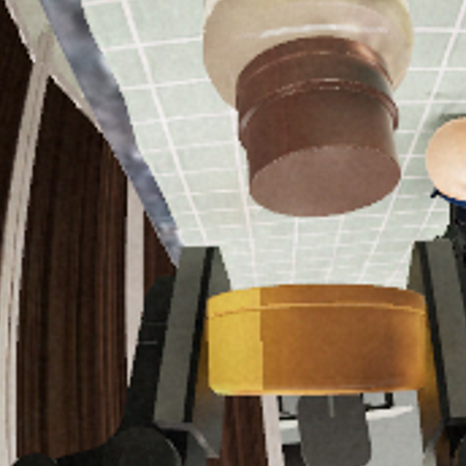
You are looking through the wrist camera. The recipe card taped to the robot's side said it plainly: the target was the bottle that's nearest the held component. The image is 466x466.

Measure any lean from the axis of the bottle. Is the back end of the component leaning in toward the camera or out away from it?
away

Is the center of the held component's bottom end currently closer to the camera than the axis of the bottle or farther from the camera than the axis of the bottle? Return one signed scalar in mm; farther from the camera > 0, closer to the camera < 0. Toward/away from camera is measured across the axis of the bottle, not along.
-11.8

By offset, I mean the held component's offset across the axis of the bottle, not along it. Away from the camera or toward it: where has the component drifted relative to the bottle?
Toward it

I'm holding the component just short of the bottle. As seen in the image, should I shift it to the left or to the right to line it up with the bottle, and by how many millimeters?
To the right, 4.8 mm

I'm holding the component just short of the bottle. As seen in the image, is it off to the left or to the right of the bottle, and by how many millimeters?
To the left, 4.8 mm

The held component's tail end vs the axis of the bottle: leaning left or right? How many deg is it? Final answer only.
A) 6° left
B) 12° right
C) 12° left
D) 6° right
A

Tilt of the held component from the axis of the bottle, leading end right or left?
Right

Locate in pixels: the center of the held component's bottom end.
[316, 303]

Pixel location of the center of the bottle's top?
[325, 186]

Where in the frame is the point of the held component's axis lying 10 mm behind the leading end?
[317, 357]

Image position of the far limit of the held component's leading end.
[321, 317]

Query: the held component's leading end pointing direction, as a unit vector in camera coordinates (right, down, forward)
[-0.02, -0.96, 0.26]

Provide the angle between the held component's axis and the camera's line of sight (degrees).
81

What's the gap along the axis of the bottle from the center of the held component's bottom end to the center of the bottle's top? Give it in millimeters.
29.5 mm

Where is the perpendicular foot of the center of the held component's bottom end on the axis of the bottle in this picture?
[342, 315]

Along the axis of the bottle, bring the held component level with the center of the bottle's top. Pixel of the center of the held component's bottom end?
[300, 163]
